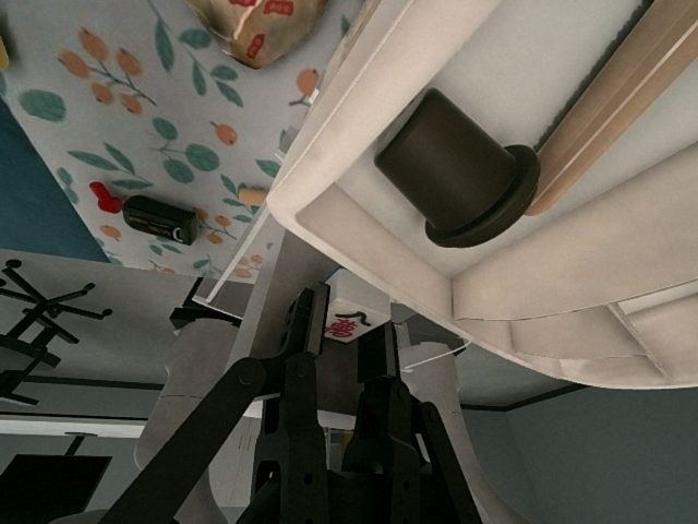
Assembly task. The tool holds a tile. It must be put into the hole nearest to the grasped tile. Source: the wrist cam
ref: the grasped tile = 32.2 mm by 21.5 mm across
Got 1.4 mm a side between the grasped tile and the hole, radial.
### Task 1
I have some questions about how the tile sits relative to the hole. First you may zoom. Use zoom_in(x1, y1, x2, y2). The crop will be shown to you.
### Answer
zoom_in(270, 260, 420, 410)
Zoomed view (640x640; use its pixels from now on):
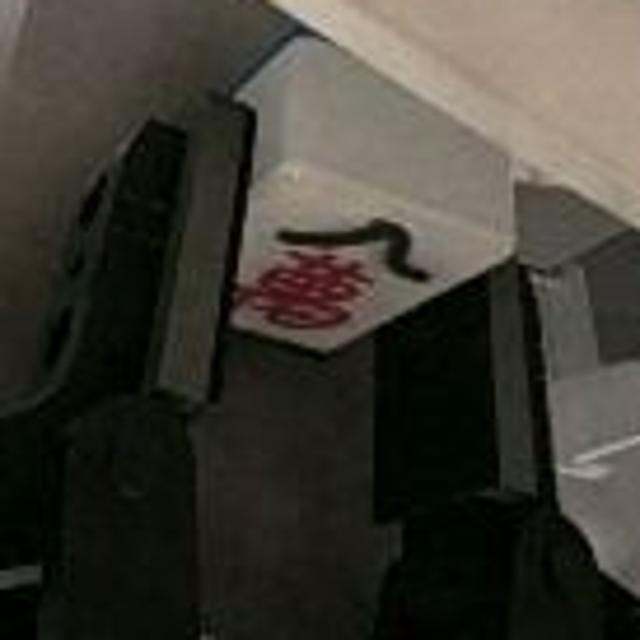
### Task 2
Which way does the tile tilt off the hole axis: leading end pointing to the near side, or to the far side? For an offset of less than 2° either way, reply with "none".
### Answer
Far side
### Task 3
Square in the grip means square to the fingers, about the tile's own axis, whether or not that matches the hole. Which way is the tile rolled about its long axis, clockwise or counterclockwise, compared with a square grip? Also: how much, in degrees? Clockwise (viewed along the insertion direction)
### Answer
1° counterclockwise
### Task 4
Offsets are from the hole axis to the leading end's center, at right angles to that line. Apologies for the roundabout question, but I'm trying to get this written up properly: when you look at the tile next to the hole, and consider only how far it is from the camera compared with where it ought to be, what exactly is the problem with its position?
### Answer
It's too close to the camera
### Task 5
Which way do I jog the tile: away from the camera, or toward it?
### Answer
away
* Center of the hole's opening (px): (236, 255)
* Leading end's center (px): (239, 256)
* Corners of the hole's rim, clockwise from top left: (144, 145), (330, 223), (328, 366), (119, 296)
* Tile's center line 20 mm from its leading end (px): (311, 205)
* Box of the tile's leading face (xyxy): [125, 158, 335, 355]
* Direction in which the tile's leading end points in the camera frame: [-0.54, 0.51, 0.67]
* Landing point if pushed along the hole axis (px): (231, 262)
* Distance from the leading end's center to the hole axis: 2 mm
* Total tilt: 7°
